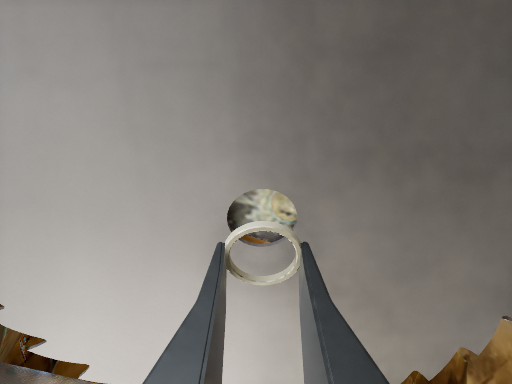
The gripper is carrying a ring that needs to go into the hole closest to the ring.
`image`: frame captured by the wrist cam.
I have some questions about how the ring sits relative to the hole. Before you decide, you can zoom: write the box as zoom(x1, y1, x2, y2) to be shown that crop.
zoom(190, 140, 350, 300)
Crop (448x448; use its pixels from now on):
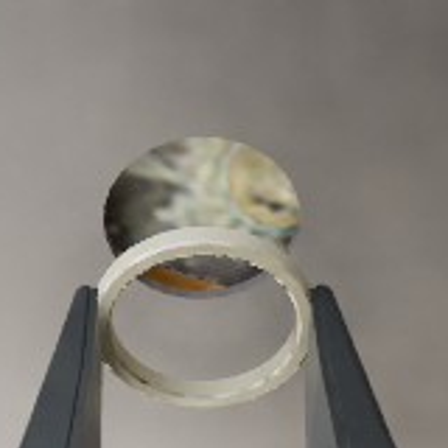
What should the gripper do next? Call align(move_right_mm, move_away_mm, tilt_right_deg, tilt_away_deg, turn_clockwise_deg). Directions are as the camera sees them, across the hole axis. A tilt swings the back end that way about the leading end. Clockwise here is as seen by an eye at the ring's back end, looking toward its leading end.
align(0.2, -0.3, 0, -2, 0)
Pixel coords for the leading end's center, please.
(203, 313)
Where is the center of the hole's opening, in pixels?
(201, 221)
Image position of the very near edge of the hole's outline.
(199, 136)
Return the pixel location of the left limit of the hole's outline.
(102, 224)
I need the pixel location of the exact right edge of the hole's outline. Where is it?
(301, 218)
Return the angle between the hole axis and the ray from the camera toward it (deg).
35
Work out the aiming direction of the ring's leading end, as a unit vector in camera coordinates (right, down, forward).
[0.00, -0.55, 0.84]
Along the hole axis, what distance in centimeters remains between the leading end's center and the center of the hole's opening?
2.15 cm
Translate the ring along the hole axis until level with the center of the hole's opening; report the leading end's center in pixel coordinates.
(200, 223)
